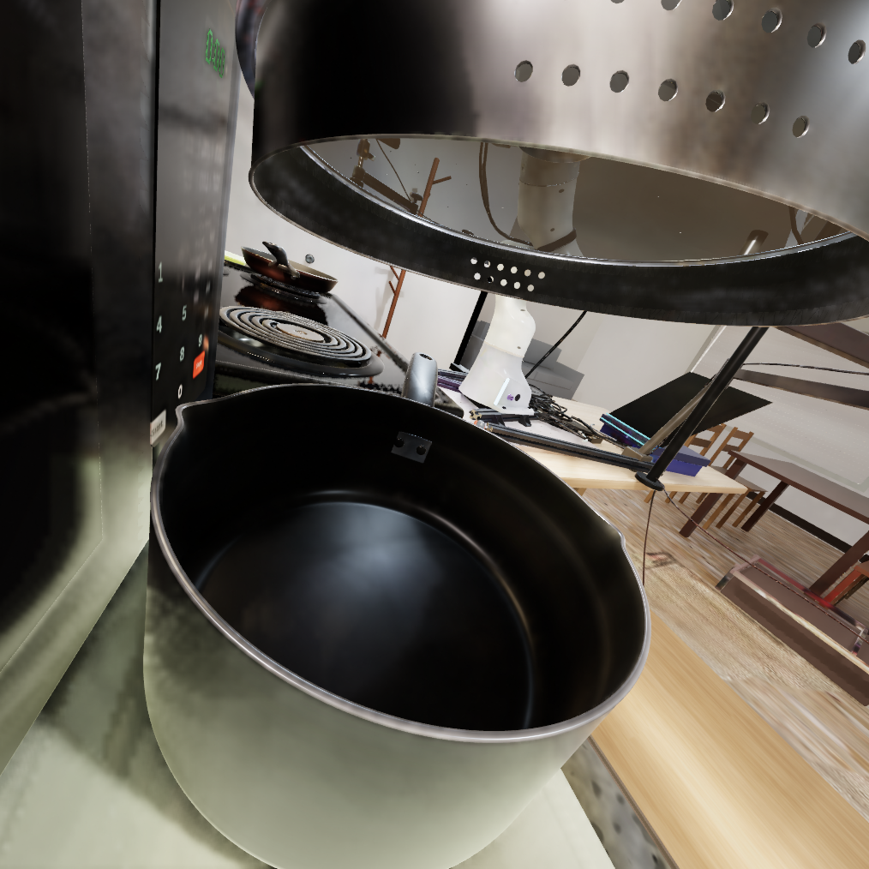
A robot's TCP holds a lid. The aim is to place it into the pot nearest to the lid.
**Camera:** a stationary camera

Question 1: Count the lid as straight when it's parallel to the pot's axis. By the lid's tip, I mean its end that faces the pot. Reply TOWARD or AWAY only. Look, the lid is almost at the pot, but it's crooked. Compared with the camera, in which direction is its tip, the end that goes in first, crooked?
TOWARD
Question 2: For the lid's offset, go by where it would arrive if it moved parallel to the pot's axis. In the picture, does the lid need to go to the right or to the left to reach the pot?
It needs to go to the left.
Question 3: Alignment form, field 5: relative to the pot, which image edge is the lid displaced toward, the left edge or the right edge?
Right edge
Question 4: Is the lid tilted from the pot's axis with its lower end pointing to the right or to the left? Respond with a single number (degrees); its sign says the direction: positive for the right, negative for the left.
8
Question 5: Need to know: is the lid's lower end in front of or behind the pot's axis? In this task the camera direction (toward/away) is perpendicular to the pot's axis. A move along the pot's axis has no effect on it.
Behind
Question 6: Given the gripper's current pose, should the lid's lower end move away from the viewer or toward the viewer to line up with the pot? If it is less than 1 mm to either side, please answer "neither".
Toward
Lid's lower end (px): (523, 275)
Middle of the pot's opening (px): (427, 476)
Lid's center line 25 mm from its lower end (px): (542, 206)
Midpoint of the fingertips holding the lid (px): (583, 105)
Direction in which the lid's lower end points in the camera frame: [-0.21, 0.93, 0.30]
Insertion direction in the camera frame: [-0.34, 0.87, 0.36]
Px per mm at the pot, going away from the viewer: 1.0
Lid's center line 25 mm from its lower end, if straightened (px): (552, 207)
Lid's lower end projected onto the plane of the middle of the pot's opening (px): (441, 471)
